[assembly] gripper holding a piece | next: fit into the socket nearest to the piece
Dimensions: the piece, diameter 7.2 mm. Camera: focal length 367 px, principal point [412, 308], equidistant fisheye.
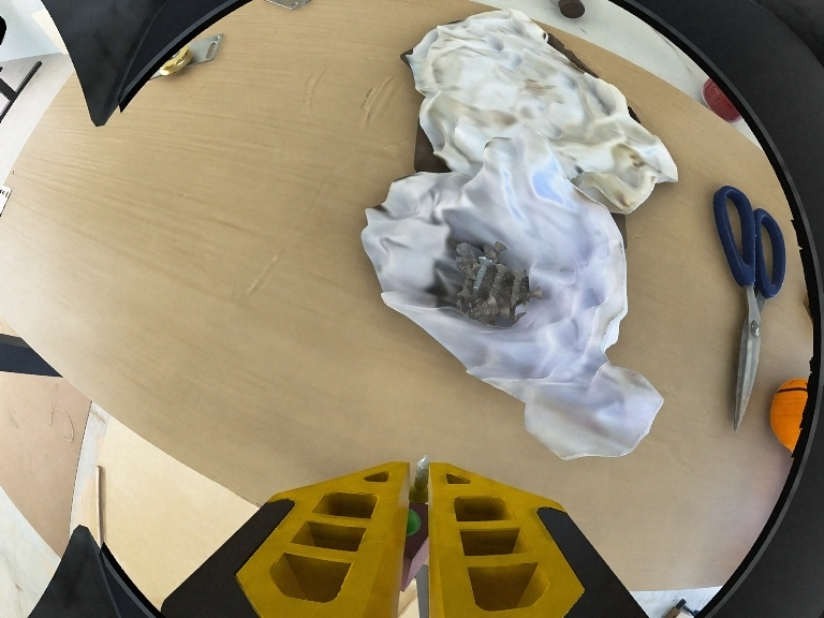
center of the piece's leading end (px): [418, 496]
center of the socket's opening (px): [400, 520]
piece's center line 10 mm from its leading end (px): [423, 471]
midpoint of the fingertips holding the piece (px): [419, 476]
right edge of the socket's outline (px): [417, 524]
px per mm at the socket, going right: 3.3
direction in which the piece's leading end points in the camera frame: [-0.11, 0.94, 0.32]
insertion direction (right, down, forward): [-0.13, 0.94, 0.30]
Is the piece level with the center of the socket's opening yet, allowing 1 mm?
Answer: no
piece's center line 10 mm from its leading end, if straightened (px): [423, 470]
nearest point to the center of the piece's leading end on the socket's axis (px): [406, 486]
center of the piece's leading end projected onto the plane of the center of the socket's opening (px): [411, 530]
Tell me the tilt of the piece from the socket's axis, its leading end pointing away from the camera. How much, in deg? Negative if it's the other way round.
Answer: 1
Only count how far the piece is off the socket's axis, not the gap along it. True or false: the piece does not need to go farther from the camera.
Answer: False
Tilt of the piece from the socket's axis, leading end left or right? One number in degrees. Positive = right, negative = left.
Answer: 1
